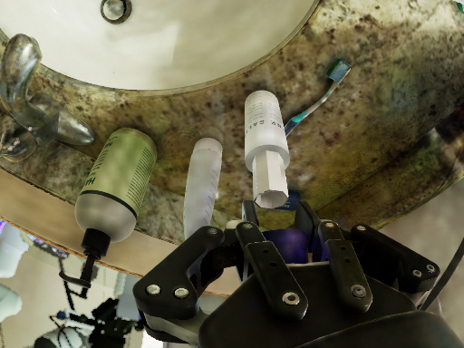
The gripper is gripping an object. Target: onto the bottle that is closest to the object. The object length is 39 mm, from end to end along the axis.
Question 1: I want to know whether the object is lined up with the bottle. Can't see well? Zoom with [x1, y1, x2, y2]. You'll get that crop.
[230, 160, 330, 260]
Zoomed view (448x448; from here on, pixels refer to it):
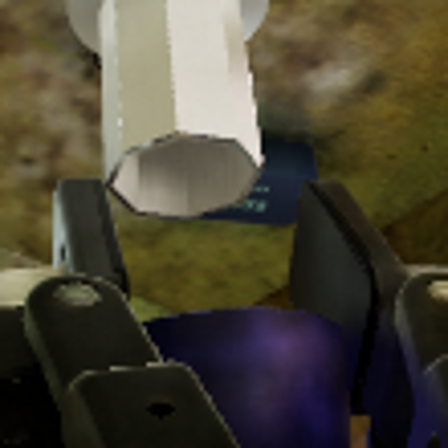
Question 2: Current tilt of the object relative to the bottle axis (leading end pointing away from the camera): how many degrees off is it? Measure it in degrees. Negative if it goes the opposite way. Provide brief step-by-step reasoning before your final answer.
Leading end at (222, 344)
10 mm back along its center line: (225, 411)
If it were straight, that would be at (227, 407)
The difference has a component of 4.4 px further from the camera
At about 2.64 px/mm, that's 4.4 / 2.64 = 1.7 mm
Its rear end leans asin(1.7 / 10) = 10° that way, so its leading end points nearer to the camera
Final answer: -10
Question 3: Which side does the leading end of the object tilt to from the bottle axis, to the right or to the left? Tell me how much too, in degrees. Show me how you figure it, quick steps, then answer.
Leading end at (222, 344)
10 mm back along its center line: (225, 411)
If it were straight, that would be at (227, 407)
The difference has a component of 1.6 px to the left
At about 7.1 px/mm, that's 1.6 / 7.1 = 0.2 mm
Its rear end leans asin(0.2 / 10) = 1° that way, so its leading end points to the right
Final answer: right, 1°
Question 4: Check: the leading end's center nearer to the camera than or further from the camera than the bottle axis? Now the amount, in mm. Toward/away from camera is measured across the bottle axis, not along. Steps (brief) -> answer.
Leading end at (222, 344), bottle at (184, 178)
Gap along the axis ≈ 23.2 mm
Pushed straight on, it lands at (211, 211)
Its miss has a component of 34.7 px further from the camera
Scale that way ≈ 3.63 px/mm
Offset = 34.7 / 3.63 = 9.6 mm
Final answer: further, 9.6 mm
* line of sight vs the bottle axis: 55°
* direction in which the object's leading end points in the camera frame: [0.02, -0.85, 0.52]
